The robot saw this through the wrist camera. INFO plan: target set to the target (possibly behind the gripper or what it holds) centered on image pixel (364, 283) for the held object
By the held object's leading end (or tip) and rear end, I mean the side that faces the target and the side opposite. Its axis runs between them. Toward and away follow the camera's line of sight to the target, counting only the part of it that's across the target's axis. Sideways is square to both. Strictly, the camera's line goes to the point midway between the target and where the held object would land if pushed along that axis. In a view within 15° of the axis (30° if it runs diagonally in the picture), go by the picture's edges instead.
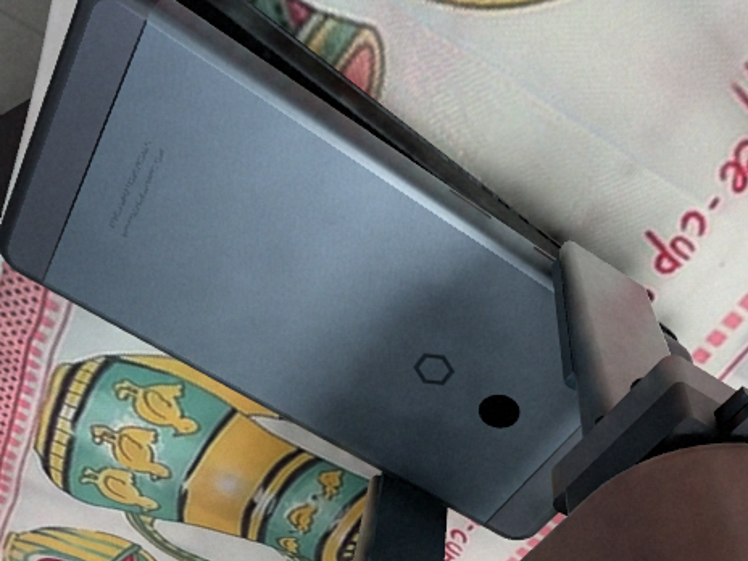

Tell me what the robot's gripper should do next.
Swing the held object's rear end 5 degrees further from the camera, pivoting on its leading end. Turn it 3 degrees clockwise, as seen from its rear end. Shift the held object 0.7 mm to the left and 0.6 mm nearer to the camera. Then push it straight on.
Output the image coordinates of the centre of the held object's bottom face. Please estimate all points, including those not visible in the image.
[357, 306]
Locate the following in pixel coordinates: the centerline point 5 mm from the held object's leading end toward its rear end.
[352, 316]
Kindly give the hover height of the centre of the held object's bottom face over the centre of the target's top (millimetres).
8.7
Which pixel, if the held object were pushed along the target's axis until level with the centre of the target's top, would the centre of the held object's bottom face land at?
[366, 286]
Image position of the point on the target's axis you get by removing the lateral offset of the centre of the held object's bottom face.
[355, 302]
